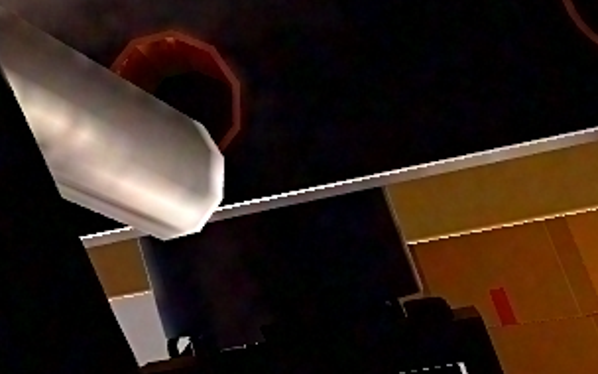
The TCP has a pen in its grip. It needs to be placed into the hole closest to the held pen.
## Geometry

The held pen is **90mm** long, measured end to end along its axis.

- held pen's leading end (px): (167, 175)
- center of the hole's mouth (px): (171, 99)
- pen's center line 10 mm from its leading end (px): (102, 142)
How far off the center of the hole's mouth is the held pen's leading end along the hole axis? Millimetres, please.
Hard to tell when looking along the axis: probably 3 to 16 mm. A side view would settle it.
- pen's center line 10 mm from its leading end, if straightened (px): (154, 169)
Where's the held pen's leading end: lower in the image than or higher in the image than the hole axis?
lower
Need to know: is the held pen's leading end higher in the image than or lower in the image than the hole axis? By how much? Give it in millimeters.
lower, 7 mm
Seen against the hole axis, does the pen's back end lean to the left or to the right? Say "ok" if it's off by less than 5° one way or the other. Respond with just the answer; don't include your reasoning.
left
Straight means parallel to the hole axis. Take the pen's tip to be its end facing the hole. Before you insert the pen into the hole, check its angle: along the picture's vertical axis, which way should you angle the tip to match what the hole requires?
Up
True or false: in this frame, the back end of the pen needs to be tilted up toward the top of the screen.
False
